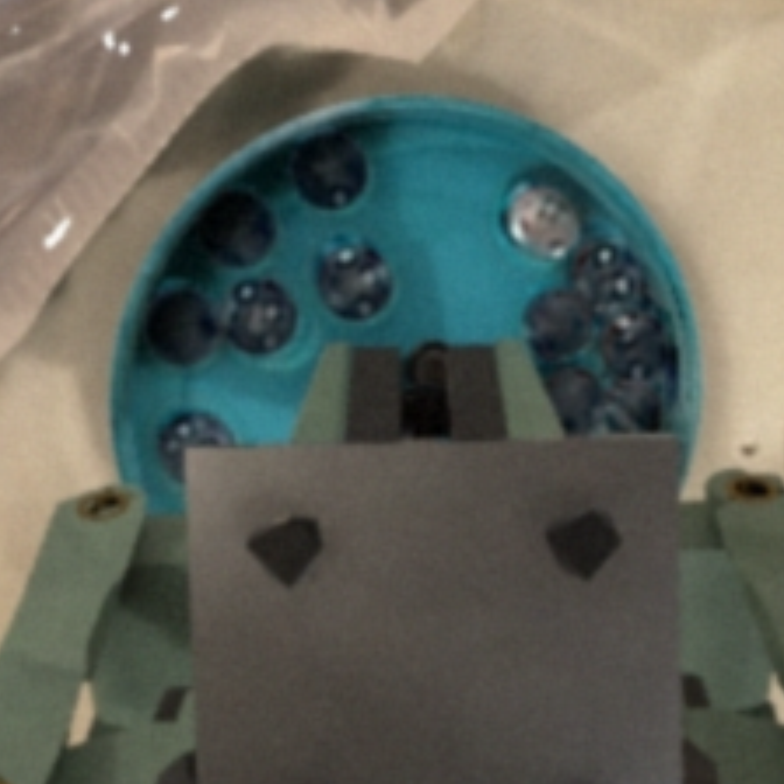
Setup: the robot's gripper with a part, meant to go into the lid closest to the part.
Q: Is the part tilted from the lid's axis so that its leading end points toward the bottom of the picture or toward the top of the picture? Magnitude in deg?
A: Can't tell exactly from this view: somewhere between 40° up and 1° up. A closer look or another angle would help.
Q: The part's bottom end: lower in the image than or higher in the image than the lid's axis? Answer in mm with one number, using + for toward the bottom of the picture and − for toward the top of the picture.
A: +0.4
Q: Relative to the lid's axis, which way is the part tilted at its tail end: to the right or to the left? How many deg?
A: Hard to tell from this view: somewhere between 16° left and 24° right. I'd look again from closer, or from another side.
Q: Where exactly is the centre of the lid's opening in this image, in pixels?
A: (423, 407)
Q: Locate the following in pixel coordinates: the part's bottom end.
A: (425, 415)
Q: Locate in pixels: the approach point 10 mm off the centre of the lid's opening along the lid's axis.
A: (436, 418)
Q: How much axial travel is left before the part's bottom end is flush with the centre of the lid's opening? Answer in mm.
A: 5.5 mm
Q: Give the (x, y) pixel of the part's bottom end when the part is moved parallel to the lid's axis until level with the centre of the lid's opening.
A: (418, 410)
